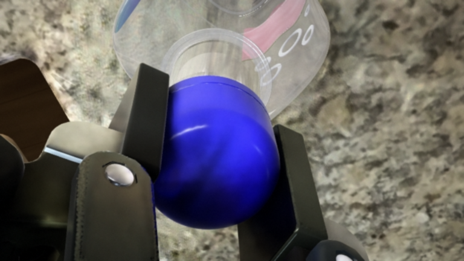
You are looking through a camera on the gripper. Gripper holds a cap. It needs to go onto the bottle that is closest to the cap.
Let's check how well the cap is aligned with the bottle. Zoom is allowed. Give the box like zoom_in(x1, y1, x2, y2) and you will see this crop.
zoom_in(110, 30, 300, 220)
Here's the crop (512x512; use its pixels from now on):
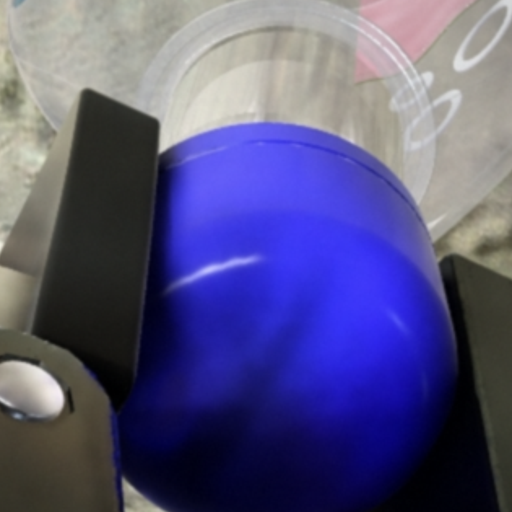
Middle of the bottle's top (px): (268, 237)
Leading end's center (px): (263, 280)
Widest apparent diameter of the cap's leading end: 345 px
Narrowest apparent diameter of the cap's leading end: 300 px
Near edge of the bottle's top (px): (289, 113)
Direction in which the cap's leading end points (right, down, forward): [-0.08, -0.48, 0.87]

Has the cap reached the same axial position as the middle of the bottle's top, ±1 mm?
No
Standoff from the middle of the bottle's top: 7.3 mm
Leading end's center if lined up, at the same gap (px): (261, 276)
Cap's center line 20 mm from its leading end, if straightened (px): (241, 410)

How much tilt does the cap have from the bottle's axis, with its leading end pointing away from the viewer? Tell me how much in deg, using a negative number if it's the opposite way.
2

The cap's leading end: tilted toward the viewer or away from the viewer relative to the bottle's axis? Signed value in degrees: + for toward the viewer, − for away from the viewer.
-2

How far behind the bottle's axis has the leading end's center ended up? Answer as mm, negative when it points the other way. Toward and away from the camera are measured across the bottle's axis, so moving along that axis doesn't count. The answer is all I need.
0.4

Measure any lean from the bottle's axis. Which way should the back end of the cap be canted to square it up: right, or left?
It should be canted left.

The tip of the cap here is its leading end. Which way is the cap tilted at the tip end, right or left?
Left

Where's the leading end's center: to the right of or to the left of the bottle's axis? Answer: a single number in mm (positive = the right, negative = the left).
0.2
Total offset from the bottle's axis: 0.4 mm
